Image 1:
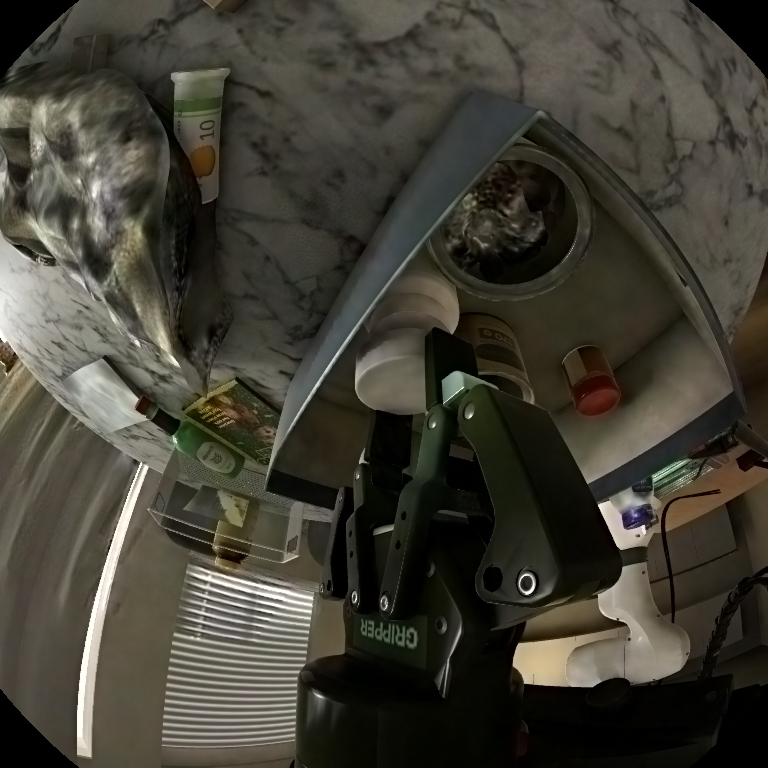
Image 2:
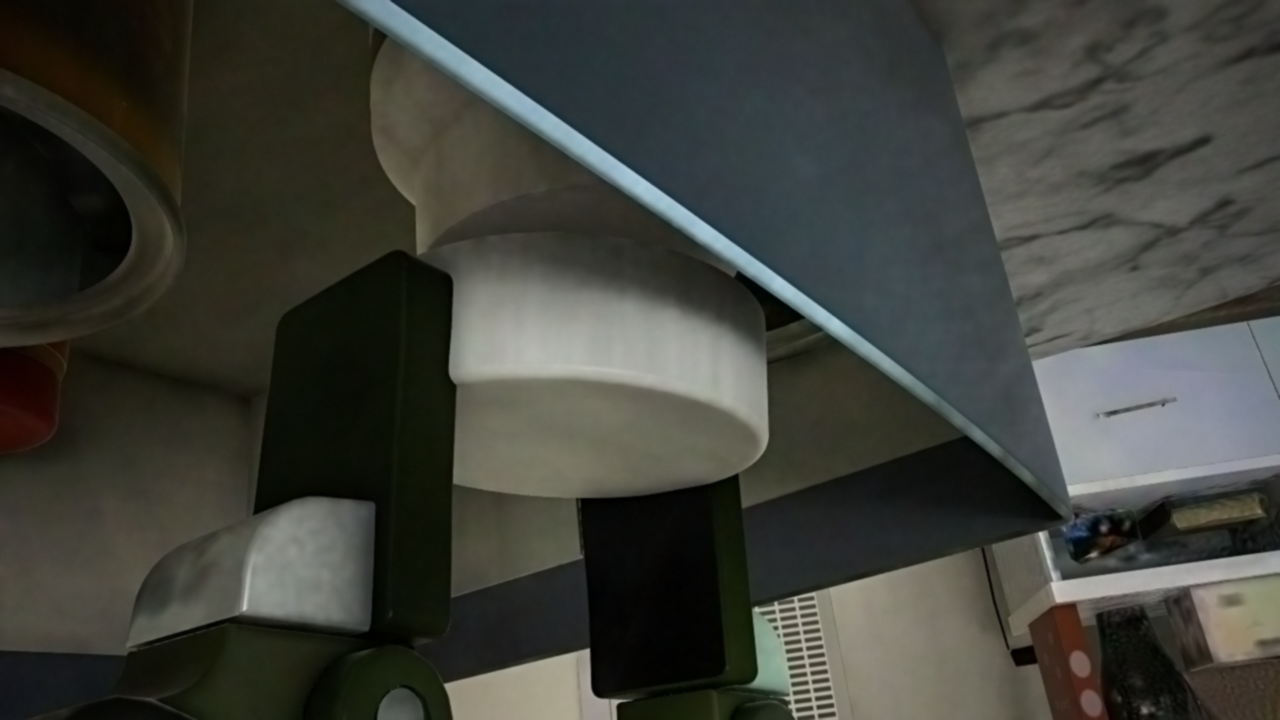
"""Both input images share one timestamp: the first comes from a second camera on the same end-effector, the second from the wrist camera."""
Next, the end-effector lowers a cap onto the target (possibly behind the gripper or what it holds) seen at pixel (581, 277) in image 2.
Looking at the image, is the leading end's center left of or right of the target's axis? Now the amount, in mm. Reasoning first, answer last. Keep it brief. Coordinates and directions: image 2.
Leading end at [570, 326], target at [581, 277]
Gap along the axis ≈ 8.2 mm
Pushed straight on, it lands at [564, 267]
Its miss has a component of 16.3 px left
Scale that way ≈ 7.94 px/mm
Offset = 16.3 / 7.94 = 2.1 mm
So: left, 2.1 mm
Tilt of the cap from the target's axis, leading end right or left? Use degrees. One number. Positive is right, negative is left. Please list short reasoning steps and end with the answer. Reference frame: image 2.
Leading end at [570, 326]
10 mm back along its center line: [566, 403]
If it were straight, that would be at [577, 402]
The difference has a component of 11.1 px left
At about 8.53 px/mm, that's 11.1 / 8.53 = 1.3 mm
Its rear end leans asin(1.3 / 10) = 7° that way, so its leading end points right
So: 7
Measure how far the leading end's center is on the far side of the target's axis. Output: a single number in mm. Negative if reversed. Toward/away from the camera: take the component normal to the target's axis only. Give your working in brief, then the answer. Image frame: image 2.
Image 2: leading end at [570, 326], target at [581, 277]
Image 1: leading end at [406, 362], target at [410, 345]
Let g be the gap along the axis, d the offset away from image 2's camera, and s the offset to the right in image 2
s ≈ -2.0 mm
In image 2 it looks 5.8 mm out along the axis: 0.87 g + 0.49 d = 5.8
In image 1 it looks -1.8 mm across the axis (right is positive): 0.93 d - 0.37 s = -1.8
Solving: g = 8.2 mm, d = -2.7 mm
So: -2.7
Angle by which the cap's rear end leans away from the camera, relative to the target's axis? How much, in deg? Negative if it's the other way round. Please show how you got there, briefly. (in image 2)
Leading end at [570, 326]
10 mm back along its center line: [566, 403]
If it were straight, that would be at [577, 402]
The difference has a component of 1.4 px away from the camera
At about 3.25 px/mm, that's 1.4 / 3.25 = 0.4 mm
Its rear end leans asin(0.4 / 10) = 2° that way, so its leading end points toward the camera
So: 2
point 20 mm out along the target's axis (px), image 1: [409, 377]
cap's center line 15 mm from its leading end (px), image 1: [408, 389]
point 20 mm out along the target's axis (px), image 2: [596, 422]
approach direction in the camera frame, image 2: [-0.11, -0.90, 0.41]
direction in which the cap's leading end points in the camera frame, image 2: [0.02, -0.93, 0.38]
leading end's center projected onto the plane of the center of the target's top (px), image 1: [406, 349]
